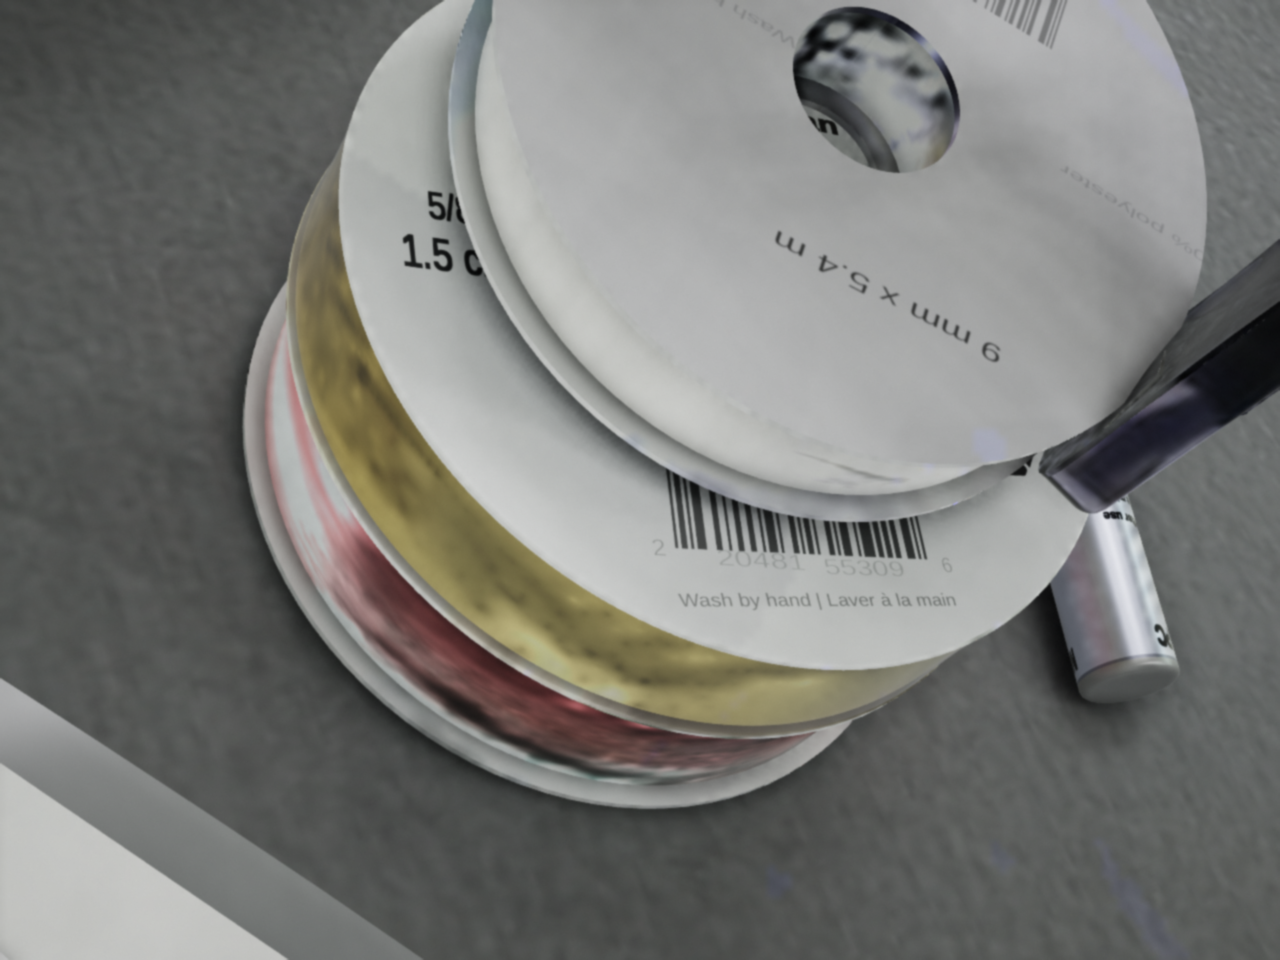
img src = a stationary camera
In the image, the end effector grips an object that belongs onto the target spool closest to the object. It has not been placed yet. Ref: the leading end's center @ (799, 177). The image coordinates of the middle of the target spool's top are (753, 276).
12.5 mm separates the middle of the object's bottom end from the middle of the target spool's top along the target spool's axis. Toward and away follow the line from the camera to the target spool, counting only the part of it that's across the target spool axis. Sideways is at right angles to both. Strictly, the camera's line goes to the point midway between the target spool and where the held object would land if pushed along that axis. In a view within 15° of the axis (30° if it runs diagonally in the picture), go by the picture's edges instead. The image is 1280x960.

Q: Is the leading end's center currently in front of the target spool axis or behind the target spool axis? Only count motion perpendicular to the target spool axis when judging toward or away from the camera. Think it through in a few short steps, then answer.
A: Leading end at (799, 177), target spool at (753, 276)
Gap along the axis ≈ 12.5 mm
Pushed straight on, it lands at (749, 242)
Its miss has a component of 24.1 px away from the viewer
Scale that way ≈ 5.76 px/mm
Offset = 24.1 / 5.76 = 4.2 mm
Final answer: Behind

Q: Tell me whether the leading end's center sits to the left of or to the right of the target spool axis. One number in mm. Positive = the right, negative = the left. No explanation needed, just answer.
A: -2.8

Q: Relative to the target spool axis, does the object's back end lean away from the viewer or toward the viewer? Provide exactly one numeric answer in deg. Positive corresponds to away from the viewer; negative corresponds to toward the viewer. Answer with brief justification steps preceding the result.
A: Leading end at (799, 177)
10 mm back along its center line: (840, 132)
If it were straight, that would be at (843, 120)
The difference has a component of 10.4 px toward the viewer
At about 5.74 px/mm, that's 10.4 / 5.74 = 1.8 mm
Its back end leans asin(1.8 / 10) = 10° that way, so its leading end points away from the viewer
Final answer: -10

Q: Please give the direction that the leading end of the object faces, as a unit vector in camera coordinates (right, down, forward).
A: [-0.36, 0.33, 0.87]

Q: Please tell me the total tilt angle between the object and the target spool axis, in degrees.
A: 11
